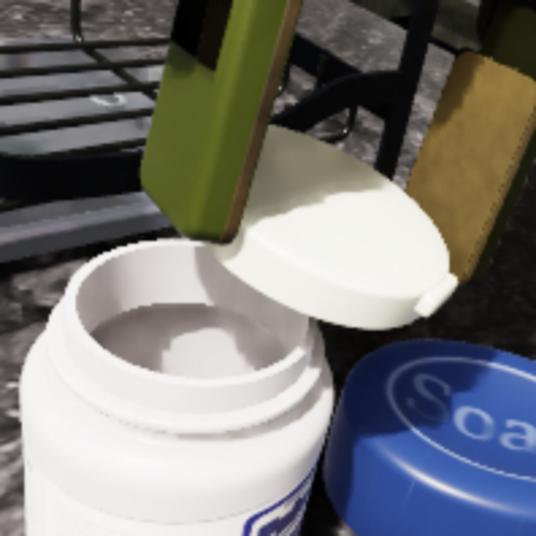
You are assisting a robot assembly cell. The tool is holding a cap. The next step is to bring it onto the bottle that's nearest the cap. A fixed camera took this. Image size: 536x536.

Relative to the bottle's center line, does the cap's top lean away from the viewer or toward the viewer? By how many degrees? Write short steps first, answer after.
Bottom at (312, 238)
10 mm back along its center line: (339, 189)
If it were straight, that would be at (324, 184)
The difference has a component of 0.6 px away from the viewer
At about 3.03 px/mm, that's 0.6 / 3.03 = 0.2 mm
Its top leans asin(0.2 / 10) = 1° that way, so its bottom points toward the viewer
So: Away, 1°

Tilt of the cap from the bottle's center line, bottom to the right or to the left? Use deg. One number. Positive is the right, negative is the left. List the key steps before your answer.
Bottom at (312, 238)
10 mm back along its center line: (339, 189)
If it were straight, that would be at (324, 184)
The difference has a component of 16.5 px to the right
At about 6.57 px/mm, that's 16.5 / 6.57 = 2.5 mm
Its top leans asin(2.5 / 10) = 14° that way, so its bottom points to the left
So: -14

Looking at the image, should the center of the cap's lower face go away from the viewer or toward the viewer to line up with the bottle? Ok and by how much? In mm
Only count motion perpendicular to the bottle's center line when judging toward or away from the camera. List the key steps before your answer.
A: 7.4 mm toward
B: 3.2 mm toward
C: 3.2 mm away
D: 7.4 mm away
Bottom at (312, 238), bottle at (198, 305)
Gap along the axis ≈ 11.3 mm
Pushed straight on, it lands at (301, 294)
Its miss has a component of 27.0 px away from the viewer
Scale that way ≈ 3.63 px/mm
Offset = 27.0 / 3.63 = 7.4 mm
So: A

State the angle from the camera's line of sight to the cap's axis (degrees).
62°
